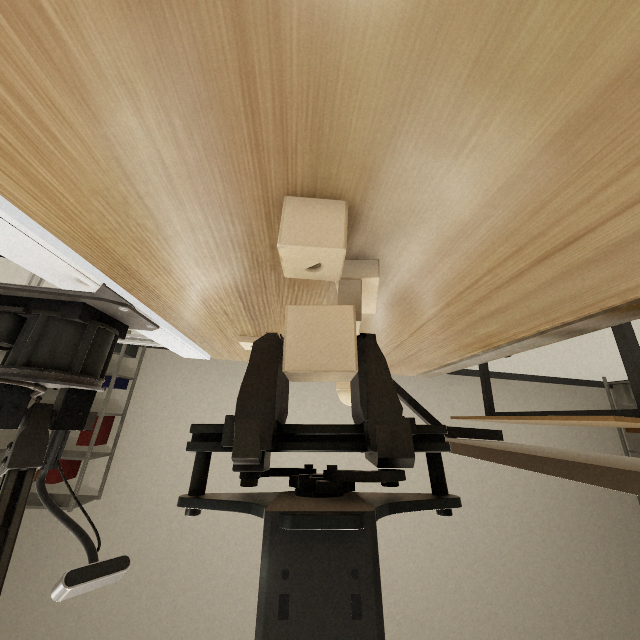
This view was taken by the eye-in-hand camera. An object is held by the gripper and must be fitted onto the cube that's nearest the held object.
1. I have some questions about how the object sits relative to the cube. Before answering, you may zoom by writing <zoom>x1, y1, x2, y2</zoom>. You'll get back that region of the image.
<zoom>240, 200, 440, 400</zoom>
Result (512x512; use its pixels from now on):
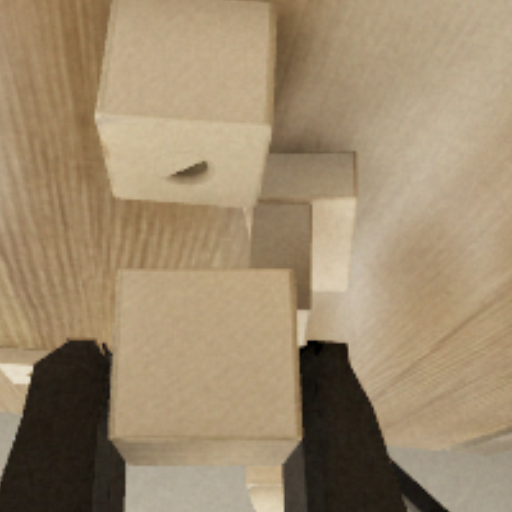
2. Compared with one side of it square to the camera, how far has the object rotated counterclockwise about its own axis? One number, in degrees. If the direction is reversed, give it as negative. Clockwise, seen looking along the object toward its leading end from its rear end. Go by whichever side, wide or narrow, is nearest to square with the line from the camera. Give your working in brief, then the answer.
Across its leading end, its midline runs from (125, 298) to (286, 298)
Square to the camera, that would run from (125, 299) to (286, 298)
So it's rolled about 0°
=> 0
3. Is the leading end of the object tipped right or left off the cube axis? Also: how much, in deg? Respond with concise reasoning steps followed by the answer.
Leading end at (206, 298)
20 mm back along its center line: (206, 401)
If it were straight, that would be at (198, 401)
The difference has a component of 7.6 px right
At about 5.49 px/mm, that's 7.6 / 5.49 = 1.4 mm
Its rear end leans asin(1.4 / 20) = 4° that way, so its leading end points left
=> 4° left
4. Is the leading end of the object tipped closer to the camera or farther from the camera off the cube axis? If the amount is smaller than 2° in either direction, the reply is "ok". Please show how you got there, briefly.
Leading end at (206, 298)
20 mm back along its center line: (206, 401)
If it were straight, that would be at (198, 401)
The difference has a component of 0.3 px closer to the camera
At about 1.21 px/mm, that's 0.3 / 1.21 = 0.2 mm
Its rear end leans asin(0.2 / 20) = 1° that way, so its leading end points farther from the camera
=> ok
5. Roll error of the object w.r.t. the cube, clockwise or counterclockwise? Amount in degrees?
1° counterclockwise
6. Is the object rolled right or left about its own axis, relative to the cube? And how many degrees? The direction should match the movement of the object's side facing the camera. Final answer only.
1° left
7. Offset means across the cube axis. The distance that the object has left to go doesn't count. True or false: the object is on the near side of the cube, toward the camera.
False
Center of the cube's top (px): (183, 169)
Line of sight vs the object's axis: 69°
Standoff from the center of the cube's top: 23.7 mm
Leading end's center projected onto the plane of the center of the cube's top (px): (214, 190)
